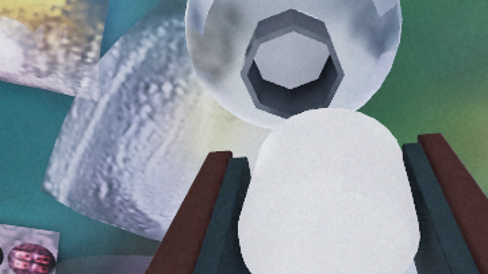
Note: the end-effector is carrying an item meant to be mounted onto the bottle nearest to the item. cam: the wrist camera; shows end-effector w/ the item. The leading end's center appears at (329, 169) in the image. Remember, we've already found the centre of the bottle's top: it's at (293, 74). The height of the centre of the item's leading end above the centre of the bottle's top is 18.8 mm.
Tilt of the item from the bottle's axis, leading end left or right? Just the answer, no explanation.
right
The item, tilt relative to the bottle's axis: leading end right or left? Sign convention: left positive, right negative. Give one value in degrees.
-5.3
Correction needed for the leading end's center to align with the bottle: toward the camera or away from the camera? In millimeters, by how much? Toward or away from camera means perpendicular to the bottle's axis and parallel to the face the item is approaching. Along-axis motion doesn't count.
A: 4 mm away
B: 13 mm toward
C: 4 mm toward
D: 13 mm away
B
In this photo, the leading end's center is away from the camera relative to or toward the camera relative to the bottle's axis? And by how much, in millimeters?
away, 13 mm
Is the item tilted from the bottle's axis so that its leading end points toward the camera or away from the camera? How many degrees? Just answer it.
toward, 5.2°
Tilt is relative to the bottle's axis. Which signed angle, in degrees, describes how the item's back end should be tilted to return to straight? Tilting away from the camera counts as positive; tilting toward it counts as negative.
-5.2°
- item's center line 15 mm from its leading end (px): (333, 235)
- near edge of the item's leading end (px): (320, 107)
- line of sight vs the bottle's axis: 23.1°
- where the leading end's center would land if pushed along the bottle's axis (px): (320, 120)
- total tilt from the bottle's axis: 7.4°
